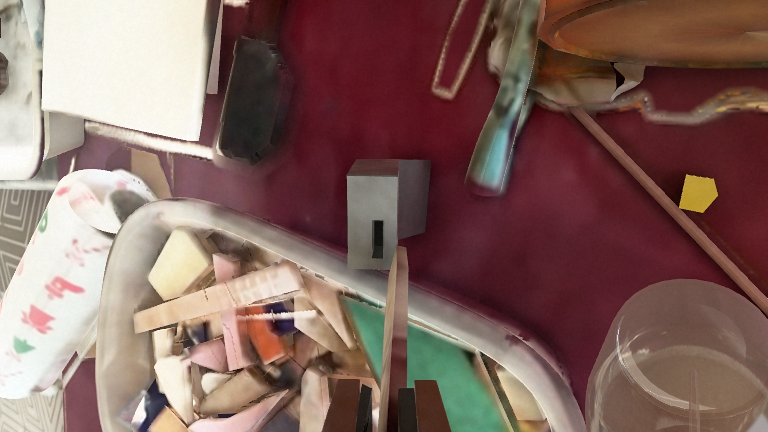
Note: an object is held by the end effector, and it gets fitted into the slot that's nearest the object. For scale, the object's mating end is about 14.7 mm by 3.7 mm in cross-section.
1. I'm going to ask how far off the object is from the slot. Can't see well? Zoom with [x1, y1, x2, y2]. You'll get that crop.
[310, 180, 450, 320]
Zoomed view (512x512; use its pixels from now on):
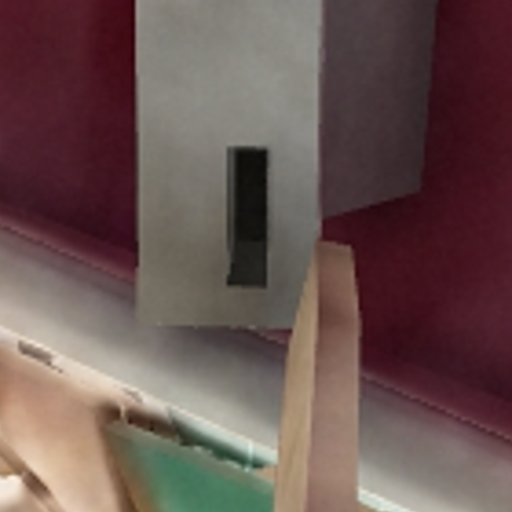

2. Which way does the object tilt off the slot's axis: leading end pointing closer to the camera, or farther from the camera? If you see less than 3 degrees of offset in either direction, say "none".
none

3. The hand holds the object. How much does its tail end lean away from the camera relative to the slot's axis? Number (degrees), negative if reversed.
1

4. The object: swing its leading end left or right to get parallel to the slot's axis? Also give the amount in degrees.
0 degrees

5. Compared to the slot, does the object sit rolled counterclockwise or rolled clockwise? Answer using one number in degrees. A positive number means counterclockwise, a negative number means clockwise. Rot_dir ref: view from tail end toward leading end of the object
-13

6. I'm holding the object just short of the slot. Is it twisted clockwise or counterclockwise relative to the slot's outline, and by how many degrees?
Clockwise, 13 degrees.

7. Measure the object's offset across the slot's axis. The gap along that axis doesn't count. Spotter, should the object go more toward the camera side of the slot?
Yes

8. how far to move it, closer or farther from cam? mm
closer, 5.6 mm

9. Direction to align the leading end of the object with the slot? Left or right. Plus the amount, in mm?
8.3 mm left

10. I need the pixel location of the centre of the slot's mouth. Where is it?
(247, 218)

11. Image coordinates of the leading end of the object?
(319, 297)

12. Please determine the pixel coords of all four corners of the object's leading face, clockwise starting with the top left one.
(316, 237), (351, 245), (322, 357), (287, 349)

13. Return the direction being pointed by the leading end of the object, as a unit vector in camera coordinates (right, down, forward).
[0.04, -0.27, 0.96]

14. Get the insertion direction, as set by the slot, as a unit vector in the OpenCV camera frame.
[0.04, -0.26, 0.97]

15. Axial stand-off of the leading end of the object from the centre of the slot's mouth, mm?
6.7 mm
